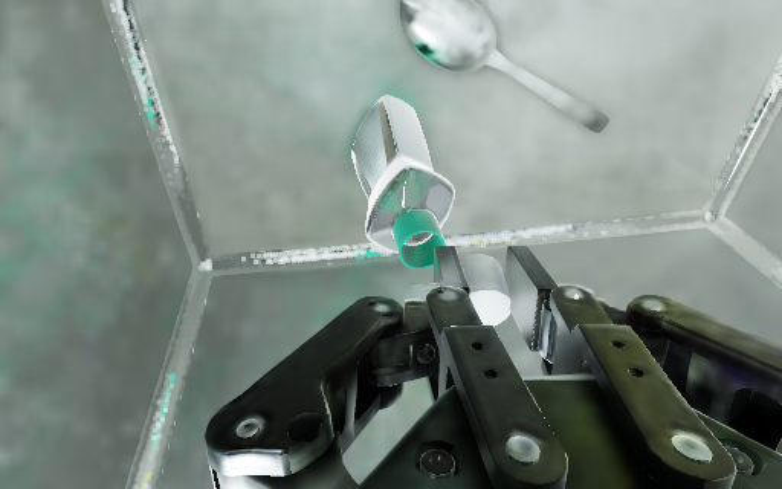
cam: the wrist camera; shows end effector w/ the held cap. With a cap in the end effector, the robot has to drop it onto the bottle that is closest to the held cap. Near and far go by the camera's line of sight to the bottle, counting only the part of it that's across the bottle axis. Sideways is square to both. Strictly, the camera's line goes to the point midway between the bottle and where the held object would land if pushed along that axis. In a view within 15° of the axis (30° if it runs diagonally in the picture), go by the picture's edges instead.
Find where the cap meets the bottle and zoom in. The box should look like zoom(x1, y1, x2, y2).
zoom(330, 160, 530, 360)
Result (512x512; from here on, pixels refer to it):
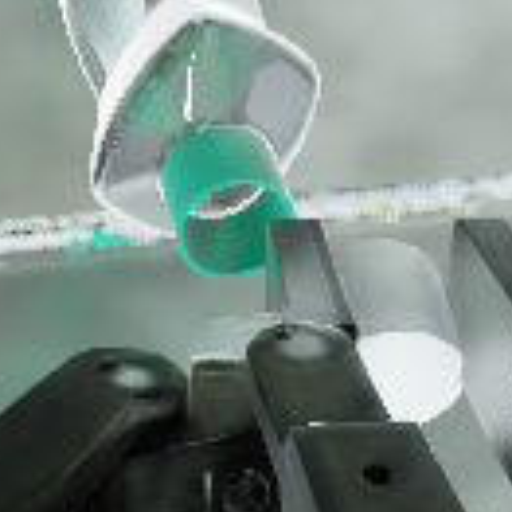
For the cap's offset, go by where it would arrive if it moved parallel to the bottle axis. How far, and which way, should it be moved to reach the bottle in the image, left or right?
15 mm left
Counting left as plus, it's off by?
-15 mm
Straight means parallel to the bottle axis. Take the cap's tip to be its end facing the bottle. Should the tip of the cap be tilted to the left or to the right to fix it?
The tip should be tilted to the left.
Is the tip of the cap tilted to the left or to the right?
The tip is tilted to the right.
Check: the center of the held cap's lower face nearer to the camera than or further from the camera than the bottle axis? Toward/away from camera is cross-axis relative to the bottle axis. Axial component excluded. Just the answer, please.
further
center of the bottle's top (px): [236, 230]
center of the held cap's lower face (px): [363, 293]
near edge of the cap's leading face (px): [345, 243]
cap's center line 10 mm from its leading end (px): [376, 343]
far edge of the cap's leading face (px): [380, 339]
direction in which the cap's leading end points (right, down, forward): [-0.06, -0.68, 0.73]
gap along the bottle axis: 18 mm
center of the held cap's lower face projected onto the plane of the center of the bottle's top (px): [331, 223]
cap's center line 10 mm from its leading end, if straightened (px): [383, 338]
